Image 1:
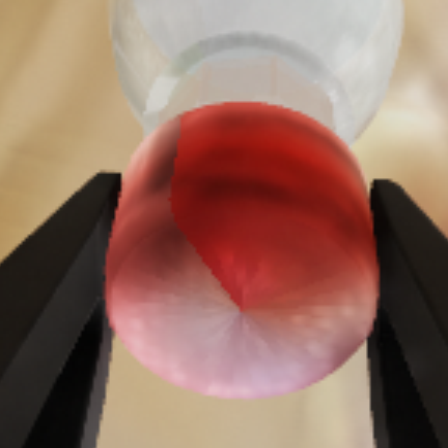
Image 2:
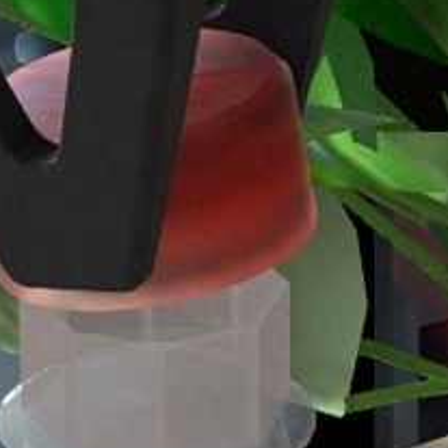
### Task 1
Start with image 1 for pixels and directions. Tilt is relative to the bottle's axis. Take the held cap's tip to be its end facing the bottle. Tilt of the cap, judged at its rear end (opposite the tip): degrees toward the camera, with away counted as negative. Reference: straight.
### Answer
-10°
